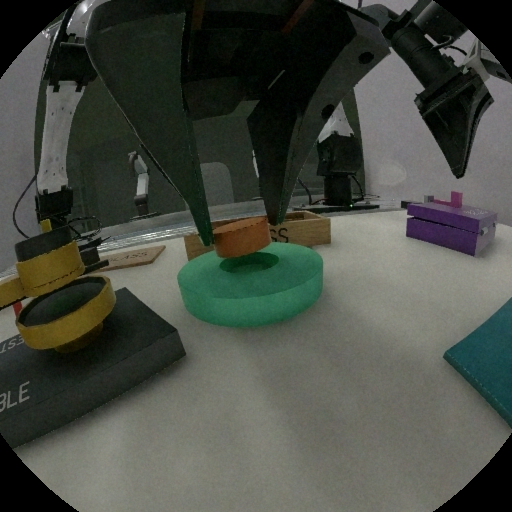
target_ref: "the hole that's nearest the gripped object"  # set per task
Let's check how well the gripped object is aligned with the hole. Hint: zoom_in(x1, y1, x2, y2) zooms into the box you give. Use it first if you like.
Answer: zoom_in(180, 170, 320, 310)
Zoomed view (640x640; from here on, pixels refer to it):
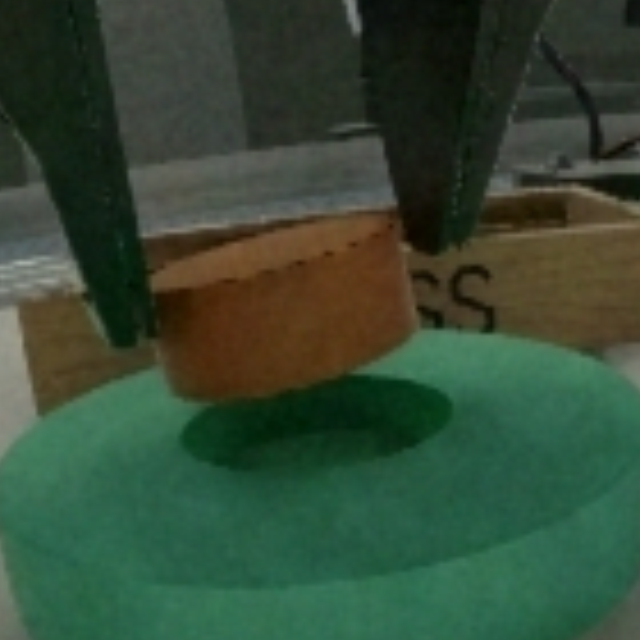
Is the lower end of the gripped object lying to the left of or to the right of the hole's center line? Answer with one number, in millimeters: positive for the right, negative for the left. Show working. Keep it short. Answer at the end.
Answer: Leading end at [292, 354], hole at [316, 417]
Gap along the axis ≈ 7.8 mm
Pushed straight in, it lands at [298, 407]
Its miss has a component of 15.7 px to the left
Scale that way ≈ 7.23 px/mm
Offset = 15.7 / 7.23 = 2.2 mm
Answer: -2.2
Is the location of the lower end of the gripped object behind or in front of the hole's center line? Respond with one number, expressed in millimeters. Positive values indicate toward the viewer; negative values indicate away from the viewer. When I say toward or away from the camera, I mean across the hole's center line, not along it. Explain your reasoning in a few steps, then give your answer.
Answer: Leading end at [292, 354], hole at [316, 417]
Gap along the axis ≈ 7.8 mm
Pushed straight in, it lands at [298, 407]
Its miss has a component of 12.4 px away from the viewer
Scale that way ≈ 2.35 px/mm
Offset = 12.4 / 2.35 = 5.3 mm
Answer: -5.3
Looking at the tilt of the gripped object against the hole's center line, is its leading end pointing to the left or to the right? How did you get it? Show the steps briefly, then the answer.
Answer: Leading end at [292, 354]
10 mm back along its center line: [274, 285]
If it were straight, that would be at [283, 283]
The difference has a component of 9.7 px to the left
At about 7.36 px/mm, that's 9.7 / 7.36 = 1.3 mm
Its back end leans asin(1.3 / 10) = 7° that way, so its leading end points to the right
Answer: Right
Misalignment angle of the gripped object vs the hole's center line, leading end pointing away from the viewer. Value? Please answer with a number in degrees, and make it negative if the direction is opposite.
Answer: -1
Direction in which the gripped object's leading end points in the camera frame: [0.23, 0.93, 0.29]
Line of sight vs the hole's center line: 71°
